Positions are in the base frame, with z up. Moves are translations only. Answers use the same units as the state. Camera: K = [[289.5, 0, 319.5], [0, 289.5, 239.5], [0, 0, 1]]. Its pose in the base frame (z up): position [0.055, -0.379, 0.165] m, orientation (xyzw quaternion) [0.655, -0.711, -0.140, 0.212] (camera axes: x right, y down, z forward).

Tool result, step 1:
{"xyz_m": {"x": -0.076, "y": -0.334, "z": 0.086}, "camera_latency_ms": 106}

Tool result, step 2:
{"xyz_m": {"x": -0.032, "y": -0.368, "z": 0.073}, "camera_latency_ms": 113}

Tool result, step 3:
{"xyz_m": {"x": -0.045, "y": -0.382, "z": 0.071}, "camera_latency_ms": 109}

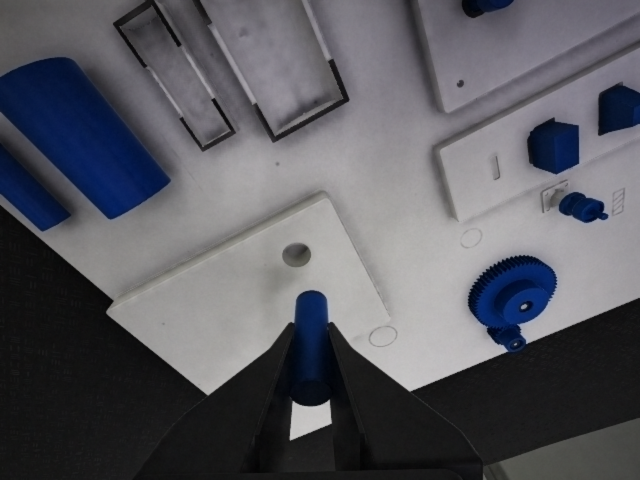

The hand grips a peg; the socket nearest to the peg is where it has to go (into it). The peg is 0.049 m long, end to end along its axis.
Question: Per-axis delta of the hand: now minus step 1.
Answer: {"x": 0.031, "y": -0.048, "z": -0.015}

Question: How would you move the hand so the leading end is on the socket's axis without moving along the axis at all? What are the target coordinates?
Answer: {"x": -0.036, "y": -0.377, "z": 0.071}
